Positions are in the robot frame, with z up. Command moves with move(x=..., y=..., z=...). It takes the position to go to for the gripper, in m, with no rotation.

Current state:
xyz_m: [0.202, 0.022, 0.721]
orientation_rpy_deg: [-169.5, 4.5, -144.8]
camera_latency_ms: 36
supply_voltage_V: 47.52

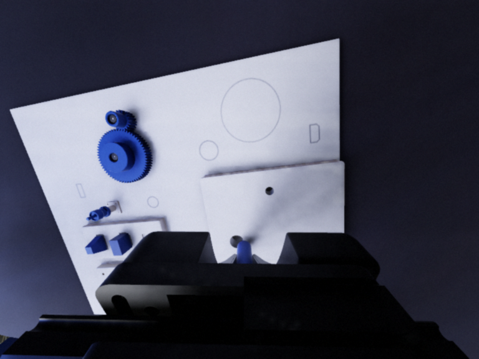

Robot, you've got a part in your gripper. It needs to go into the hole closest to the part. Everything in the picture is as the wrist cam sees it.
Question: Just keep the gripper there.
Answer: move(x=0.202, y=0.022, z=0.721)

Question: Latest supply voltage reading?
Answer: 47.52 V
